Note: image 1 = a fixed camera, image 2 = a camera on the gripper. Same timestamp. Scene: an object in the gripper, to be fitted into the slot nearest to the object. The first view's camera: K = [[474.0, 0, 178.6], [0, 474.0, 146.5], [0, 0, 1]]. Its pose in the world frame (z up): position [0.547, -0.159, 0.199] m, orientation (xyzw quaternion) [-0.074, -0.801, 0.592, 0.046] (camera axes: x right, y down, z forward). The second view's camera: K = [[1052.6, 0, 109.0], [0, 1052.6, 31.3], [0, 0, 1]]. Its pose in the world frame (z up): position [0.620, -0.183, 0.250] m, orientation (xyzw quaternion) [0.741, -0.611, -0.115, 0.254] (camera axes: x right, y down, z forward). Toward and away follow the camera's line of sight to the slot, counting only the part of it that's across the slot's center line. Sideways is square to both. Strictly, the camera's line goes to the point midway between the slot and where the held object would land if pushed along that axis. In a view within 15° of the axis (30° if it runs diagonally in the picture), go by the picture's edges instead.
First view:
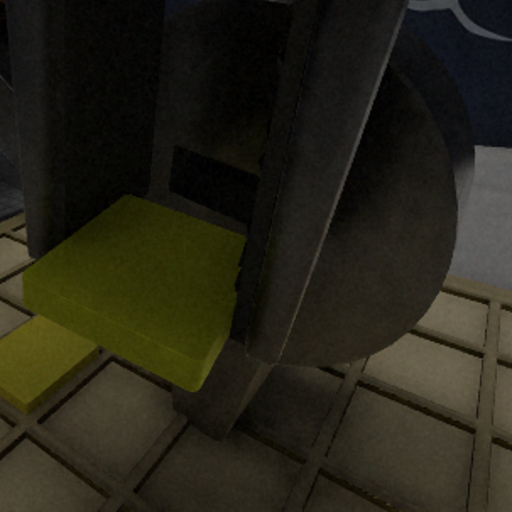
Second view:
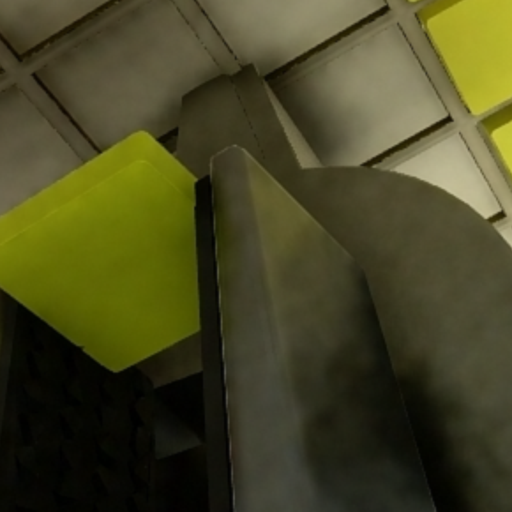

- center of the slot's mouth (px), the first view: (237, 194)
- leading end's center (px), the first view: (192, 229)
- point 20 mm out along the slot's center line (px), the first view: (174, 237)
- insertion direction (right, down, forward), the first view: [0.57, -0.25, 0.78]
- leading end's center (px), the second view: (195, 316)
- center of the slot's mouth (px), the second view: (258, 386)
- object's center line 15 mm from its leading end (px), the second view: (113, 247)
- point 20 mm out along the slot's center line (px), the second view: (181, 297)
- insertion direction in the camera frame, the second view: [0.52, 0.69, 0.51]
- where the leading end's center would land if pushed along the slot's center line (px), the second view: (255, 385)
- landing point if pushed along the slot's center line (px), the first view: (238, 197)

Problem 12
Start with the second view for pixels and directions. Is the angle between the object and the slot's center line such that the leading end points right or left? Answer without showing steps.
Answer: right

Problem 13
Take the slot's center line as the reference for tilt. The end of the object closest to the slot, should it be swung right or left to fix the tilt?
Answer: It should be swung left.

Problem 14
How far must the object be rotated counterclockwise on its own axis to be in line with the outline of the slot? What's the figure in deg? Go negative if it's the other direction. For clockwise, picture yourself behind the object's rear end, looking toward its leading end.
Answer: 0.7

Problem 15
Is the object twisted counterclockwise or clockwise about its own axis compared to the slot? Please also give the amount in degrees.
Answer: 0.7° clockwise

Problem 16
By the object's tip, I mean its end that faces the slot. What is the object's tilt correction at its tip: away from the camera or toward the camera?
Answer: The tip needs 6.0° away from the camera.

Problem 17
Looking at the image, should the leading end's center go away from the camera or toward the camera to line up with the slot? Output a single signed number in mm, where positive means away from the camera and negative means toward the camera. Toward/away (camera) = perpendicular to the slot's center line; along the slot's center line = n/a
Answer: -0.5

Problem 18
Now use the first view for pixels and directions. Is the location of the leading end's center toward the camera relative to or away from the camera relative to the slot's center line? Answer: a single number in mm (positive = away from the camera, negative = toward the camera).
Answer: 0.0

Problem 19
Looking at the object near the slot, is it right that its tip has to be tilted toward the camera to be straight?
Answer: Yes

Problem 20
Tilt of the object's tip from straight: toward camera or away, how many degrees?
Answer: Away, 4.0°
